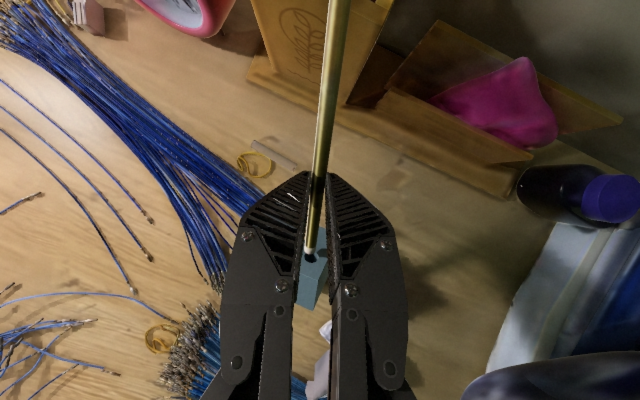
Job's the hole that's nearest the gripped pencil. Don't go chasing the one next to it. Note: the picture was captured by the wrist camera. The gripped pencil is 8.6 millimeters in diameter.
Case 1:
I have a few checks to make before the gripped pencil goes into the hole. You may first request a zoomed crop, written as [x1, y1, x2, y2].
[270, 190, 370, 290]
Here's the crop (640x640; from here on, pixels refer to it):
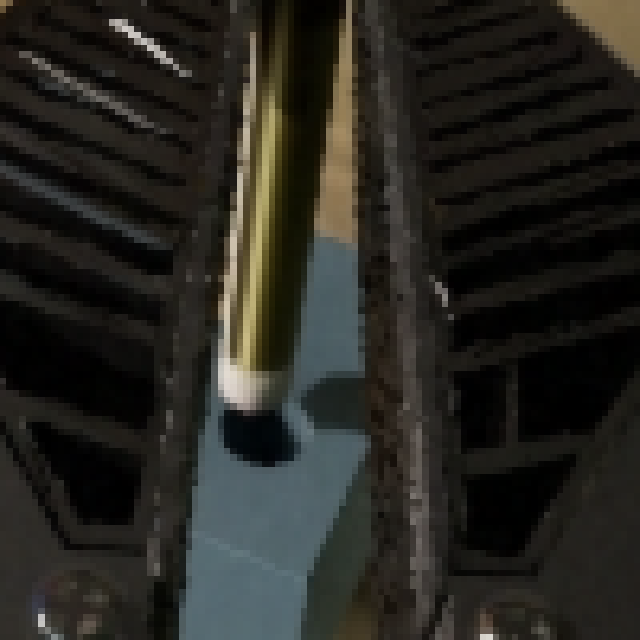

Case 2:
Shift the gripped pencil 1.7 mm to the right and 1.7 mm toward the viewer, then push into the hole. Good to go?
Not yet. Tilt the gripped pencil's back end 4 deg toward the viewer, pivoting on its leading end. Then make that move, and slide it straight in.
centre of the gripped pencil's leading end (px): (255, 387)
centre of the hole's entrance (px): (264, 428)
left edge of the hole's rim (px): (219, 422)
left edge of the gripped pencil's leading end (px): (218, 383)
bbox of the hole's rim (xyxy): [219, 390, 309, 466]
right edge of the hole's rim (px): (310, 433)
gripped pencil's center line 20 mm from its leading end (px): (270, 262)
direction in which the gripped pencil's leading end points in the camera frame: [-0.11, 0.81, 0.57]
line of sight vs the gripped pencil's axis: 42 deg
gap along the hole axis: 5.0 mm
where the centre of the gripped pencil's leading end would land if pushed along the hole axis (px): (252, 414)
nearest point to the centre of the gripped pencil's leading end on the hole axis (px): (268, 401)
